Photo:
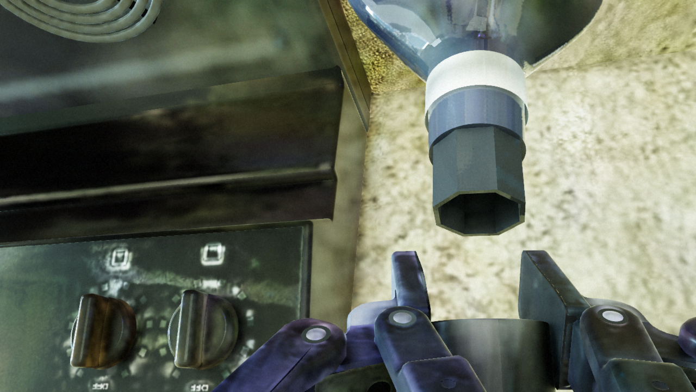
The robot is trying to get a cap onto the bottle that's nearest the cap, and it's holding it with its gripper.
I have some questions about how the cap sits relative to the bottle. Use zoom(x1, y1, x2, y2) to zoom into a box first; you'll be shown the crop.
zoom(360, 112, 640, 392)
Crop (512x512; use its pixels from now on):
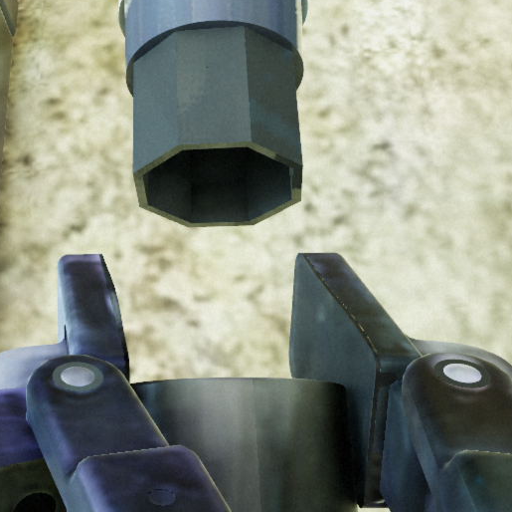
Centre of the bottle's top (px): (217, 187)
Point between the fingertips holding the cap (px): (198, 305)
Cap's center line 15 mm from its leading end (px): (232, 501)
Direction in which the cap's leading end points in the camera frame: [0.01, -0.95, 0.31]
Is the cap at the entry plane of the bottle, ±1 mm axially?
No
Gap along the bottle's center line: 31.0 mm
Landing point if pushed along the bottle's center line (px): (218, 198)
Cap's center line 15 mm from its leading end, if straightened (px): (230, 497)
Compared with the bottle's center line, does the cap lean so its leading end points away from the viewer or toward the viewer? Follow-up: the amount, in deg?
Toward, 15°
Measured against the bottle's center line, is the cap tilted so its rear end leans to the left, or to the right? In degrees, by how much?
Right, 1°
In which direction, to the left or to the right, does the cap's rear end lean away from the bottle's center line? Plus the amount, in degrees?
Right, 1°
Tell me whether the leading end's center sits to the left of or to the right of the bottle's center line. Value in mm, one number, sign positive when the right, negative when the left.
0.1
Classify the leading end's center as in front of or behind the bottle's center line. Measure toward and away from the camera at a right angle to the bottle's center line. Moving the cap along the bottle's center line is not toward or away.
Behind
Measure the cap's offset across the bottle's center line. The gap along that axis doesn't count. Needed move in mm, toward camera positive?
3.3 mm
